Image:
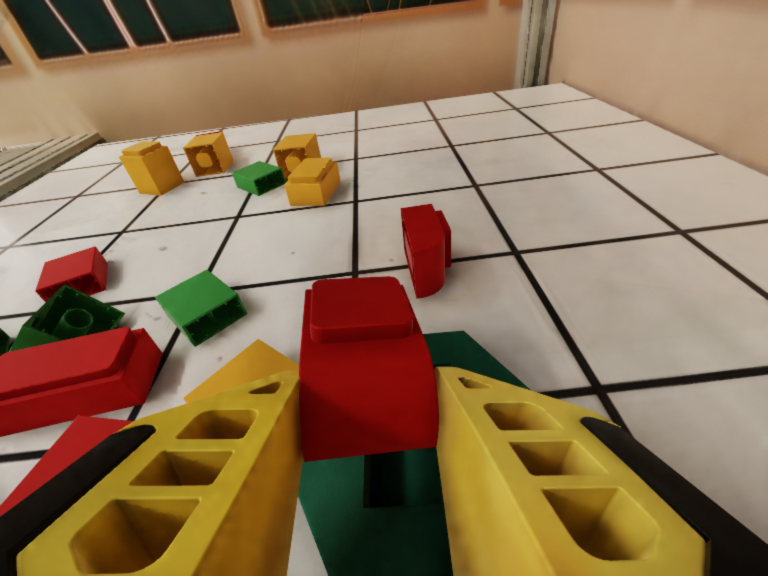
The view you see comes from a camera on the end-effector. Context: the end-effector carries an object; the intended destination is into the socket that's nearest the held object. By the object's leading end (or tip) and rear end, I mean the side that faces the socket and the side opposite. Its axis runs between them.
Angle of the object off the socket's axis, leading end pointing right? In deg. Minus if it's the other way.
-9
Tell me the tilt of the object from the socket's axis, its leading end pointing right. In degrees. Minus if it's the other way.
-9
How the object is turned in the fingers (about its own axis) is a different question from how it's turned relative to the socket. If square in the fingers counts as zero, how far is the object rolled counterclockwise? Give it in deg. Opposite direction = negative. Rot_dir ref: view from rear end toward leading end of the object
6
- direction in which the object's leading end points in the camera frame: [-0.02, 0.88, 0.48]
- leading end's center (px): x=362, y=383
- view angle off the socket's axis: 30 deg
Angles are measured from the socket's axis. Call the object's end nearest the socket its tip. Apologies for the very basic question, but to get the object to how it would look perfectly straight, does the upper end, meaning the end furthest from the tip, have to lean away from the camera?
No
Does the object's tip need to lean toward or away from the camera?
It needs to lean away from the camera.
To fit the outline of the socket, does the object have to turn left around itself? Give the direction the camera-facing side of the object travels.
yes
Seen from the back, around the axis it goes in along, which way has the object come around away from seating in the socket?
Counterclockwise
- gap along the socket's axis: 25.3 mm
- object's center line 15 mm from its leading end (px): x=362, y=341
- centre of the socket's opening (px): x=413, y=425
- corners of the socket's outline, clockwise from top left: x=366, y=370, x=451, y=363, x=479, y=501, x=362, y=508
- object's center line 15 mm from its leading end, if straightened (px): x=354, y=349
